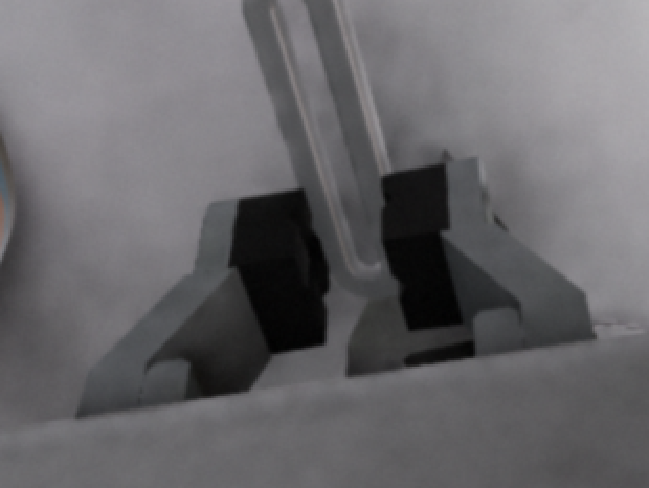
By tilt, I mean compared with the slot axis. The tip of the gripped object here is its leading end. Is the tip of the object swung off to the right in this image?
No.
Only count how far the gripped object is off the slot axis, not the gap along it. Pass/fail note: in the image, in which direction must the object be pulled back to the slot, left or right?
Right
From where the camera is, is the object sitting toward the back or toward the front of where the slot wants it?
back
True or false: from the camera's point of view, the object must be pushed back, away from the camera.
False
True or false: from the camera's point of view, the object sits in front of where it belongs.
False
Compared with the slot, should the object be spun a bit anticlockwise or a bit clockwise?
anticlockwise
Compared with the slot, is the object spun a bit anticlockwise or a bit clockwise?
clockwise
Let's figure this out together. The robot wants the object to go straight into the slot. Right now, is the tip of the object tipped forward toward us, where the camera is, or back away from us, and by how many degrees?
Back away from us, 5 degrees.
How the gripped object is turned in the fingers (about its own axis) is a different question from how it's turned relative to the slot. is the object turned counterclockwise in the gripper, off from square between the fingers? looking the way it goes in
no
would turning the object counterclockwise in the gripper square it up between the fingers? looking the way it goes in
yes
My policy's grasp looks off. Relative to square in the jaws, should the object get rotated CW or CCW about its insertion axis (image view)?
CCW
